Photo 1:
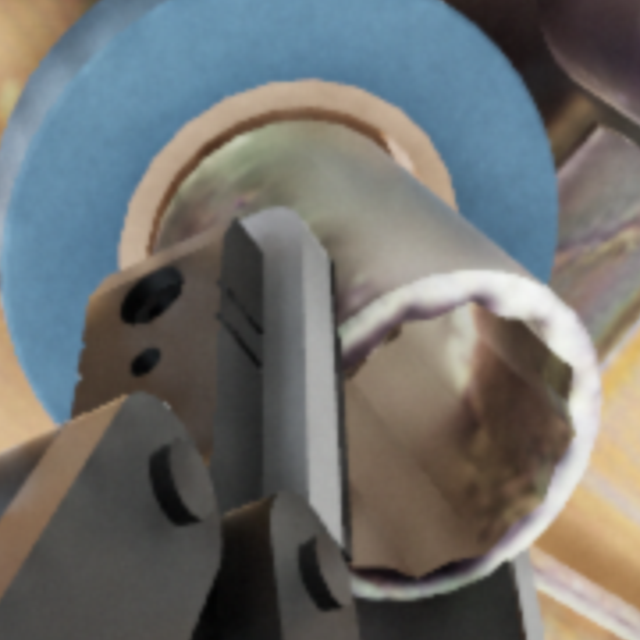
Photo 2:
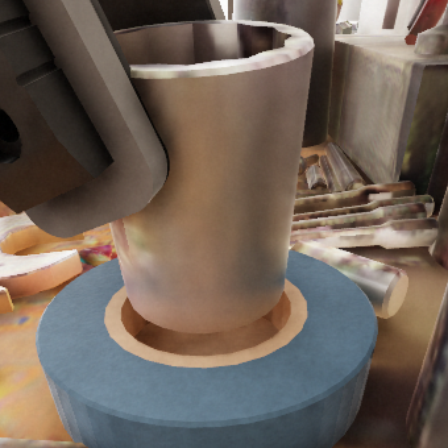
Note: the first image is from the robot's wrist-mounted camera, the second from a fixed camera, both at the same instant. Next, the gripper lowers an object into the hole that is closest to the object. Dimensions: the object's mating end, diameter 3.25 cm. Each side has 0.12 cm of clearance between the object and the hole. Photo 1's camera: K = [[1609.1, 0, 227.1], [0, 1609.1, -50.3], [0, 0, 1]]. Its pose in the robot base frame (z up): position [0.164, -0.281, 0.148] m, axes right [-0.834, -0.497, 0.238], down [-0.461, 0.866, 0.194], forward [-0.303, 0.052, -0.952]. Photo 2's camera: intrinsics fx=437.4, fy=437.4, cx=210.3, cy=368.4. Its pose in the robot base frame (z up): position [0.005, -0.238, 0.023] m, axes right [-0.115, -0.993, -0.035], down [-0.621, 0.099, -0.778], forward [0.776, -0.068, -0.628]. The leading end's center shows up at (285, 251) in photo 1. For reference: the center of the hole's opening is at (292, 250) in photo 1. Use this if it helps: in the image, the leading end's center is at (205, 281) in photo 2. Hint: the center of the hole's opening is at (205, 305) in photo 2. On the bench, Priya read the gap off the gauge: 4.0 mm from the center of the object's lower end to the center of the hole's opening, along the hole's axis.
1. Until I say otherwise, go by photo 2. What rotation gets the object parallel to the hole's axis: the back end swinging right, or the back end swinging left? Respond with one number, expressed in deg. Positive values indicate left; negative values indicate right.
-1

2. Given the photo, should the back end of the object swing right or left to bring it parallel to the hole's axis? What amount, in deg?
Right, 1°

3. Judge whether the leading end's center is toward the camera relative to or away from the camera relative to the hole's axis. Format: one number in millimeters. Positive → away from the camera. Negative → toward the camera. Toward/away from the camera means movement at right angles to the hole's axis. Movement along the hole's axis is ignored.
2.6

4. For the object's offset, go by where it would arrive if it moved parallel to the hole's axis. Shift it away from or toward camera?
Toward
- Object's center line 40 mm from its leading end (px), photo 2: (190, 43)
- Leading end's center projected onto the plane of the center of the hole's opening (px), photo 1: (276, 238)
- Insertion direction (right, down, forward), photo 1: [-0.24, -0.19, 0.95]

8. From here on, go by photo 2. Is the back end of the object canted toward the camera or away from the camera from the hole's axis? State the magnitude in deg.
Toward, 7°

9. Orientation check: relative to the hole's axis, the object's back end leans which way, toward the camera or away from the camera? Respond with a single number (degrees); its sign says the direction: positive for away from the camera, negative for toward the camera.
-7
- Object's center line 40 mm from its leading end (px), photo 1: (442, 441)
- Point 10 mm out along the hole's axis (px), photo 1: (317, 283)
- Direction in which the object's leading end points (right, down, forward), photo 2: [0.04, 0.69, 0.72]
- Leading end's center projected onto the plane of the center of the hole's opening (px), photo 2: (206, 298)
